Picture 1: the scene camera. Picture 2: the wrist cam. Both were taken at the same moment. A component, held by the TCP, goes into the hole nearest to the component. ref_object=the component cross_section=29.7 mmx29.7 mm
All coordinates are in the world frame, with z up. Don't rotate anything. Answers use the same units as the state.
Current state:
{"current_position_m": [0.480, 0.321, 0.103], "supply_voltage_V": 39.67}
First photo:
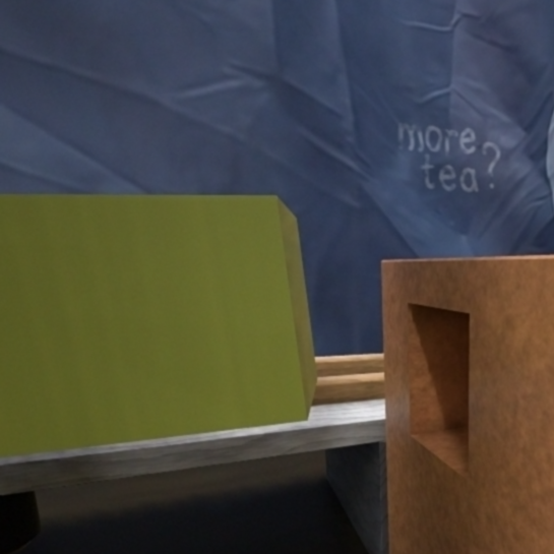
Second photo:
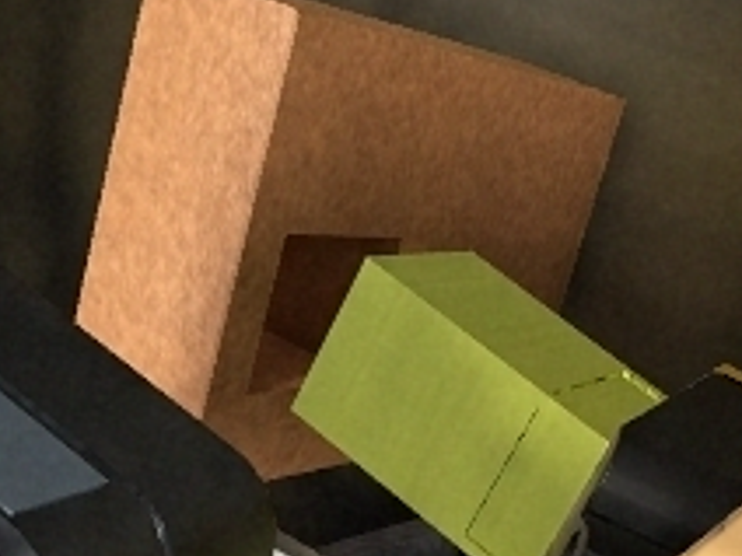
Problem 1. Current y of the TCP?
0.321
